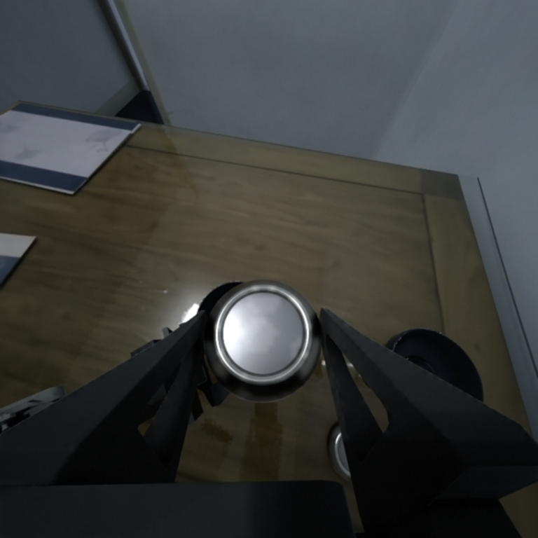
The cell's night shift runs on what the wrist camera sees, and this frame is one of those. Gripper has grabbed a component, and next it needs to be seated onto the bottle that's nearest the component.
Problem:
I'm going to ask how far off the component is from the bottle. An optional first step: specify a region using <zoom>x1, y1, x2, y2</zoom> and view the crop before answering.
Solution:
<zoom>120, 240, 400, 520</zoom>
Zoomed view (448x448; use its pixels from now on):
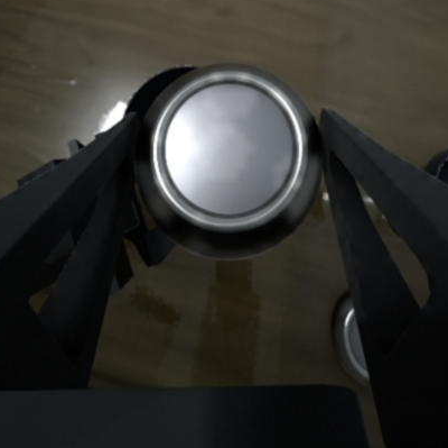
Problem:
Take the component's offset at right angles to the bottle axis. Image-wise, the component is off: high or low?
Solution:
Low
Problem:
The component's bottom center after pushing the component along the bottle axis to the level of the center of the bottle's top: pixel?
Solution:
[230, 160]
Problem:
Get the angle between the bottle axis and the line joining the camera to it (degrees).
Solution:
15°
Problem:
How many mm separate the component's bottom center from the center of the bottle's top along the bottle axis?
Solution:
Can't tell exactly when looking along the axis: probably 16 to 33 mm. A side view would help.
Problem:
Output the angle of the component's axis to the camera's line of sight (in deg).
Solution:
12°
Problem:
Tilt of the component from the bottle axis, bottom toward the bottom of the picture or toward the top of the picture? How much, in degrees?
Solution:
Down, 4°
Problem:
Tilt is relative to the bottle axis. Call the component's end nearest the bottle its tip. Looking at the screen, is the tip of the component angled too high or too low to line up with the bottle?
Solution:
Too low
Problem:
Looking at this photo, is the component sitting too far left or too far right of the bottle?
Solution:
It's sitting too far right.
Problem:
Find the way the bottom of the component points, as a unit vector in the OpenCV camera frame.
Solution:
[-0.02, 0.51, 0.86]
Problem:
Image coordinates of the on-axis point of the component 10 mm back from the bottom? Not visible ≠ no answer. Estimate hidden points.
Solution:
[229, 143]
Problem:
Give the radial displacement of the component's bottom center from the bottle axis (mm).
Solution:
26.6 mm
